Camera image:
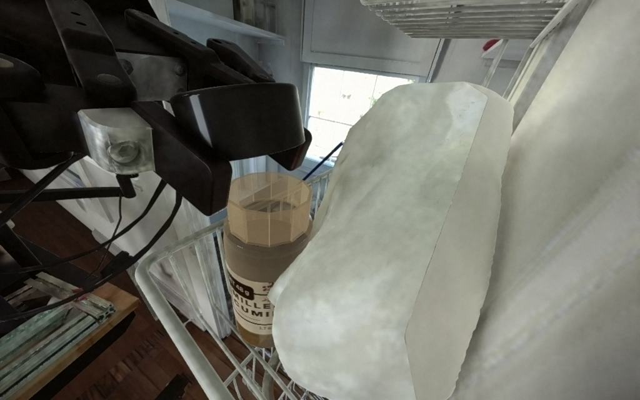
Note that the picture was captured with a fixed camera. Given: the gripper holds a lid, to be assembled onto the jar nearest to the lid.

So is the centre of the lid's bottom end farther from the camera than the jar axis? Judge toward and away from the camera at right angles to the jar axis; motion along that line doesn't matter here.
Yes
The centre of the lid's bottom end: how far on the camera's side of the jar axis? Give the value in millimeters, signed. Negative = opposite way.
-3
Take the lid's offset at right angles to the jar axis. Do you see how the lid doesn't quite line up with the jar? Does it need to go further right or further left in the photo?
It needs to go further right.
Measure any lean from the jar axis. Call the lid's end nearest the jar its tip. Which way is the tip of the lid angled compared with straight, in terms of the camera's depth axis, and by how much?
Toward the camera, 11°
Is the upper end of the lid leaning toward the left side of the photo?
Yes
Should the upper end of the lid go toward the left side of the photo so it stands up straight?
No
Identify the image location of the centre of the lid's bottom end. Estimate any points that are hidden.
(251, 148)
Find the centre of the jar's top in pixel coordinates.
(269, 189)
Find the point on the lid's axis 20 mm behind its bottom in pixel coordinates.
(237, 93)
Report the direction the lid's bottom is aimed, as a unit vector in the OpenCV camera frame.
[0.12, 0.90, 0.41]
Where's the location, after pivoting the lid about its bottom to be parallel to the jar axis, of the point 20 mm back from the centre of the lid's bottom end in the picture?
(248, 93)
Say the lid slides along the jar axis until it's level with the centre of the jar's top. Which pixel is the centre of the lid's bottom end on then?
(253, 185)
